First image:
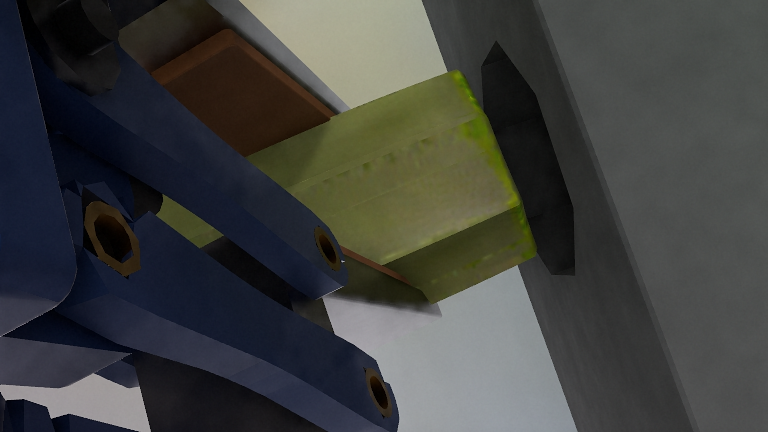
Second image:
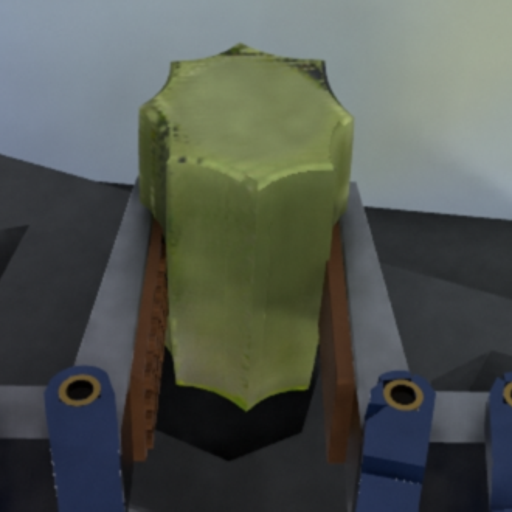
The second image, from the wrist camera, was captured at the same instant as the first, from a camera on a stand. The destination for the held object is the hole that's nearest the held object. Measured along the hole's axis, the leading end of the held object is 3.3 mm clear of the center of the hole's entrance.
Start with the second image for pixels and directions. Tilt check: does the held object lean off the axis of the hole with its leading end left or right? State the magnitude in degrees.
right, 0.9°

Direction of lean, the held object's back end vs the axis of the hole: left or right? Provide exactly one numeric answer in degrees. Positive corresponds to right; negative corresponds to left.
-0.9

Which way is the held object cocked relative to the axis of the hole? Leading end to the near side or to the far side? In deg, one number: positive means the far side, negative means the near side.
-9.4

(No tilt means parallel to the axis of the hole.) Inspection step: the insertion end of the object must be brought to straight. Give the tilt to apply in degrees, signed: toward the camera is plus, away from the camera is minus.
-9.4°

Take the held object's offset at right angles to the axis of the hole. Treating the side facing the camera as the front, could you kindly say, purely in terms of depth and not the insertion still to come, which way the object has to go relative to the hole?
Toward the front

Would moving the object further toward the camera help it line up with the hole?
Yes
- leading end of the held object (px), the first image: (497, 161)
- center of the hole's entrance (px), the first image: (523, 162)
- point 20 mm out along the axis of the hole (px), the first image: (421, 196)
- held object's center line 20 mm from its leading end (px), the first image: (401, 202)
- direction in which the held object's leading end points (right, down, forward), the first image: [0.92, -0.39, -0.07]
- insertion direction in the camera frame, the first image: [0.94, -0.32, 0.08]
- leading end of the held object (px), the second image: (243, 336)
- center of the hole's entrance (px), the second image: (227, 359)
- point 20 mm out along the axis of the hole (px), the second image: (229, 320)
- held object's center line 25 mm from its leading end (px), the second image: (246, 267)
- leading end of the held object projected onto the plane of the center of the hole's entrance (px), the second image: (243, 342)
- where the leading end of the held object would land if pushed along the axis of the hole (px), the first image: (513, 156)

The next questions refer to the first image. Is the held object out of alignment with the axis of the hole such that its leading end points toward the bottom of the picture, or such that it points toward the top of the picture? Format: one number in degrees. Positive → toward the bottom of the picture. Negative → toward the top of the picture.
-4.2
